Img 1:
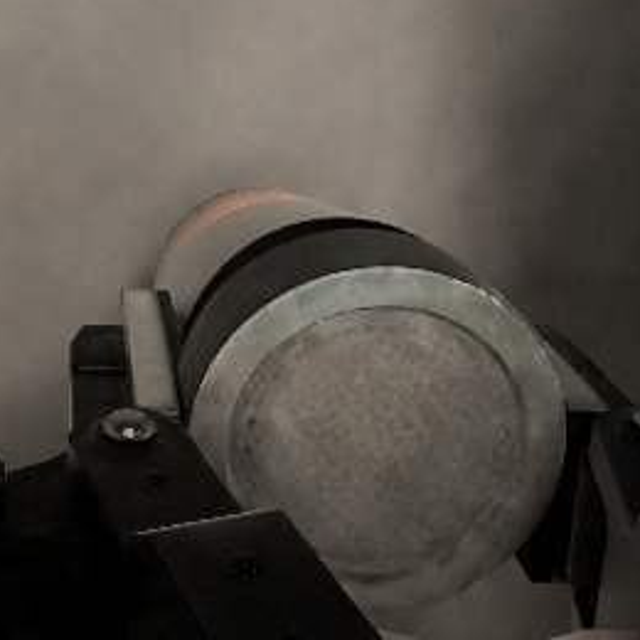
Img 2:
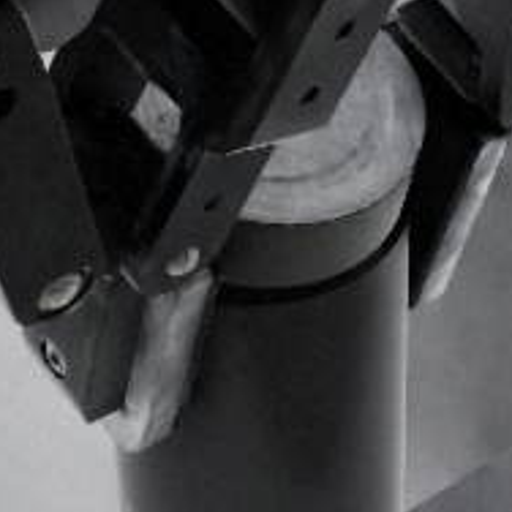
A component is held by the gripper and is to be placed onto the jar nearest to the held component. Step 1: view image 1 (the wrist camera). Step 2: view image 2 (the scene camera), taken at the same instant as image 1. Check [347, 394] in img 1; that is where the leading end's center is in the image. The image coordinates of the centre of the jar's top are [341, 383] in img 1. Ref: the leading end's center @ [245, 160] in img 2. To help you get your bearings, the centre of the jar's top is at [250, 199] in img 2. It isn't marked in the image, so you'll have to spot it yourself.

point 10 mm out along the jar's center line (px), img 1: [357, 401]
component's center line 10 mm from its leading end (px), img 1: [370, 436]
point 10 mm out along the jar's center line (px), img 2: [247, 137]
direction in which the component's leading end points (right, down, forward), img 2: [-0.16, 0.63, 0.76]
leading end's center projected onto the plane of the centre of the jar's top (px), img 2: [247, 200]
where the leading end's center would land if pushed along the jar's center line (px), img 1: [337, 382]
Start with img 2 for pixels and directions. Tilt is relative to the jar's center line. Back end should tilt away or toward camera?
away
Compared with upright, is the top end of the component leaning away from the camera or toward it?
toward
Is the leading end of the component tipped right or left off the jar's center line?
left
